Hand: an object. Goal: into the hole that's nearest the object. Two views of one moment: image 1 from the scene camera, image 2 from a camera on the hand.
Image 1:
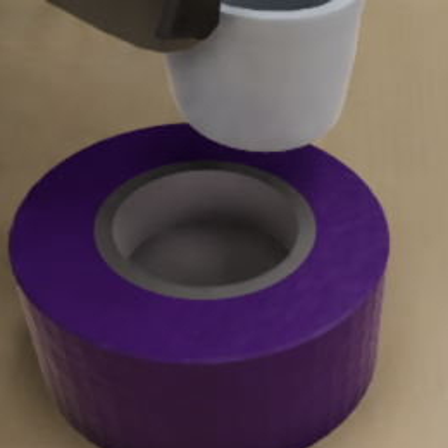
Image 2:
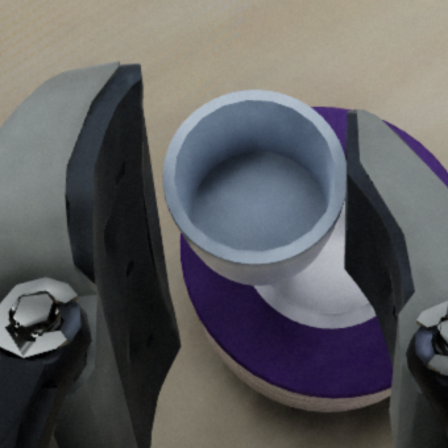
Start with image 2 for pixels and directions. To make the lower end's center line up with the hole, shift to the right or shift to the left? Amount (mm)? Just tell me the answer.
Right, 13 mm

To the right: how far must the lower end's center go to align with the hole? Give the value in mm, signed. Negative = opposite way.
13

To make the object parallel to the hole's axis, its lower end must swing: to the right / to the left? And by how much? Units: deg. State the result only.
0 deg

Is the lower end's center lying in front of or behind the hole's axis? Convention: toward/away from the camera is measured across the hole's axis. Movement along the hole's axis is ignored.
In front

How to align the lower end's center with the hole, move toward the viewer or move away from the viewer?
Away

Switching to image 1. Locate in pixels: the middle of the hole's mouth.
(208, 224)

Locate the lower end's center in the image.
(259, 107)

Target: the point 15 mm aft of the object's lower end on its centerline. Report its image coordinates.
(259, 17)

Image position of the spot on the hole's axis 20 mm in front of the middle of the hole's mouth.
(199, 116)

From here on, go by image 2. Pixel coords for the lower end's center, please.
(258, 218)

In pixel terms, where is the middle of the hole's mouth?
(325, 239)

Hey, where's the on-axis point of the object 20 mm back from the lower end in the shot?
(254, 178)

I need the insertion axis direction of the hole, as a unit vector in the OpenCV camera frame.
[0.08, 0.48, 0.87]

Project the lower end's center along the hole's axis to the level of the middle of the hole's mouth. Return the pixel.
(259, 241)

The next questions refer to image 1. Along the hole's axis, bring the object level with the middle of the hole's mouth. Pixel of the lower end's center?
(261, 187)
